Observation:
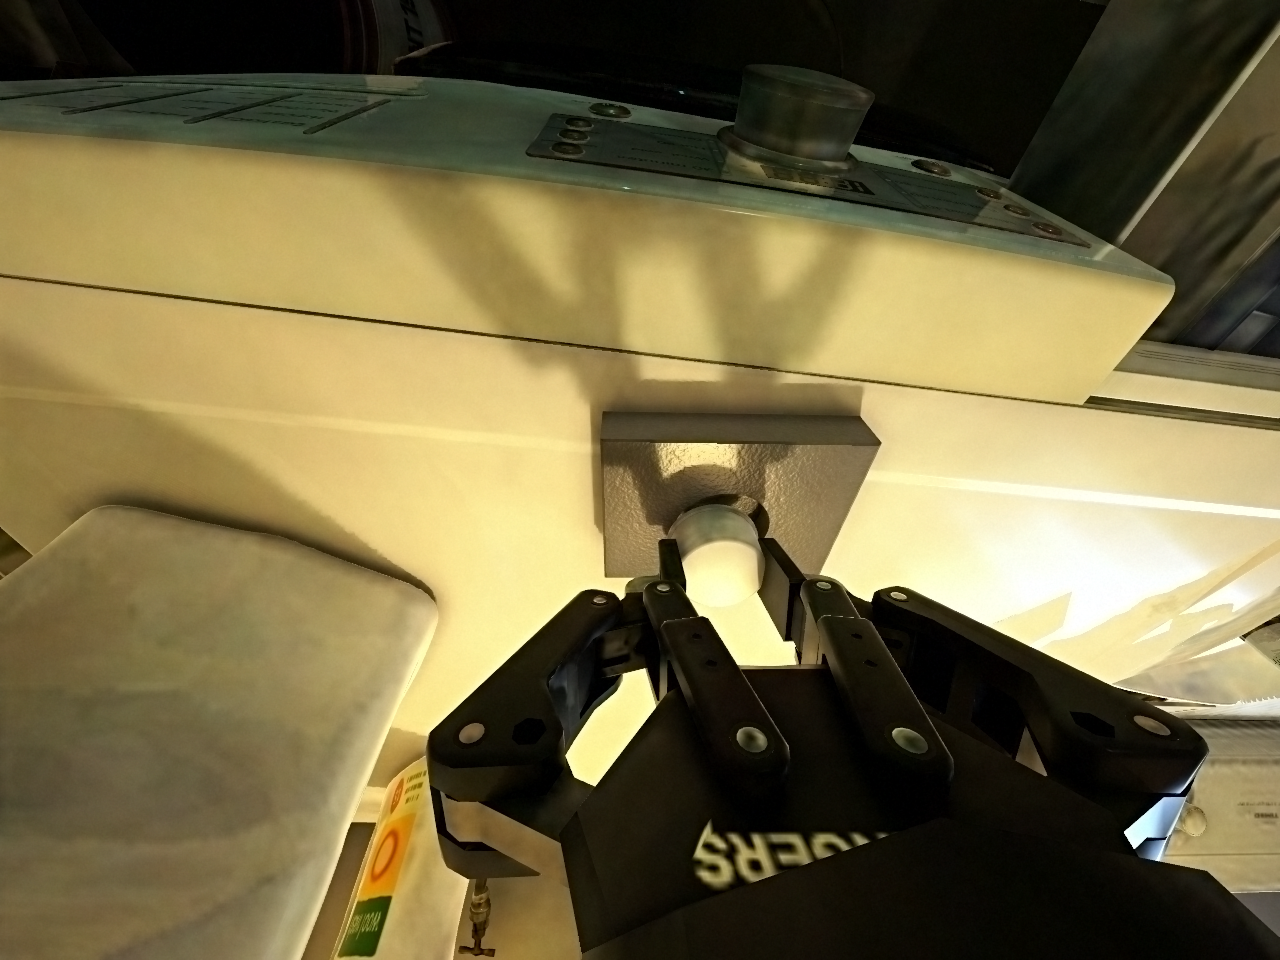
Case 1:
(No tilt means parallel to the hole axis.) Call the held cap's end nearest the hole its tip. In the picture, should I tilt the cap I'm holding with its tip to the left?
No
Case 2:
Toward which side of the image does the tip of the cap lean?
Left
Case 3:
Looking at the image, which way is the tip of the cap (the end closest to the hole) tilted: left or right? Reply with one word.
left
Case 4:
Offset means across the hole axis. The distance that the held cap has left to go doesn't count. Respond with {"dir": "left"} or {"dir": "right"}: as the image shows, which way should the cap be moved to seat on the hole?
{"dir": "right"}
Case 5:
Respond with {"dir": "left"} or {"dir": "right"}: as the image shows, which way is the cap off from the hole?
{"dir": "left"}
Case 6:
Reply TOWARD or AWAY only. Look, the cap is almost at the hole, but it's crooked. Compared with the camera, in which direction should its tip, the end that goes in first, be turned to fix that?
TOWARD
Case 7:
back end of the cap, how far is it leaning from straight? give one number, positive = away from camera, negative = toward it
-10°
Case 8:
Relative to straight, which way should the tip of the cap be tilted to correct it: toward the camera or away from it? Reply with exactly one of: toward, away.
toward
